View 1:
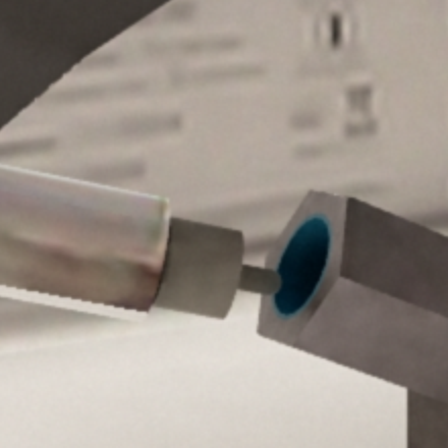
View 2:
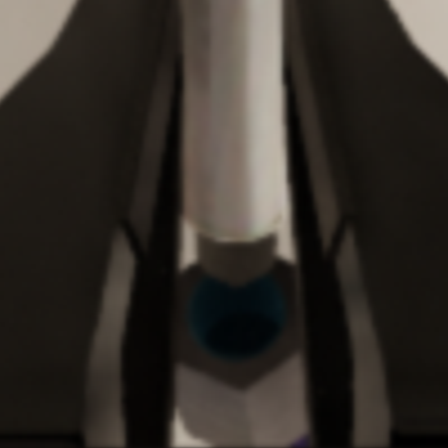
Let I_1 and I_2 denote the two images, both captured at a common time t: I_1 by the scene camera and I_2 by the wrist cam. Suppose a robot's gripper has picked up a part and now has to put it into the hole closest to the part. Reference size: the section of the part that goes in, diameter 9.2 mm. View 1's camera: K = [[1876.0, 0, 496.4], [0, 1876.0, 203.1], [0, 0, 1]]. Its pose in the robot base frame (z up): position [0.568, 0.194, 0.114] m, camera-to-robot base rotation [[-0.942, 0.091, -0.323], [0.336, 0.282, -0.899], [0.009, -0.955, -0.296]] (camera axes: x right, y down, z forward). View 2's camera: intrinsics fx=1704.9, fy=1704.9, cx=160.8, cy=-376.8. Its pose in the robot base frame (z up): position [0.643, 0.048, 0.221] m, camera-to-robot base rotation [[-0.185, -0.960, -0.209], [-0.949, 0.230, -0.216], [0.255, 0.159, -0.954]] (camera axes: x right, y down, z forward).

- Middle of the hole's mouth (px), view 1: [301, 266]
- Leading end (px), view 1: [281, 284]
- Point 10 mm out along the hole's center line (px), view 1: [216, 233]
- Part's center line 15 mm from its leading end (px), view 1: [137, 256]
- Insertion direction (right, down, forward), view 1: [0.80, 0.34, 0.50]
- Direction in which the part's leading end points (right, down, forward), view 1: [0.92, 0.20, 0.33]
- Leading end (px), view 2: [237, 283]
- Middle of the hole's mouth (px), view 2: [236, 311]
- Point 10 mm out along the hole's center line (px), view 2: [228, 266]
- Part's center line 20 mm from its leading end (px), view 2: [234, 153]
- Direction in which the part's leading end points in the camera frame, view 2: [0.04, 0.89, 0.45]
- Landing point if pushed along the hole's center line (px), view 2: [237, 286]
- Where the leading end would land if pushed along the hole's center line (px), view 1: [285, 286]
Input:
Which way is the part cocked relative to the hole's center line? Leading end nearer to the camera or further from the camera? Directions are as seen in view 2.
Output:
Nearer
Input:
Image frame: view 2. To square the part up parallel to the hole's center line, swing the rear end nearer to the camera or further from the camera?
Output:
Nearer
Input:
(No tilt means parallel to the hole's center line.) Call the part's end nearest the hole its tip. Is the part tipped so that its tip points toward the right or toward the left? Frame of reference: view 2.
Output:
Its tip points toward the left.
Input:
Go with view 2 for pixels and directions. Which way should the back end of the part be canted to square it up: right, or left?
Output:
It should be canted left.
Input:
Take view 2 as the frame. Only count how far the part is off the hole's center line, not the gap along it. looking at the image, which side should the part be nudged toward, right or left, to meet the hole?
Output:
left
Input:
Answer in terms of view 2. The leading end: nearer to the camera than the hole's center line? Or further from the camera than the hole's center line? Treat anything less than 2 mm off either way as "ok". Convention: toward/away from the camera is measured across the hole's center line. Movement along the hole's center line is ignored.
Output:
Further
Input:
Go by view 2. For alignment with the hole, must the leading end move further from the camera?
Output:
No
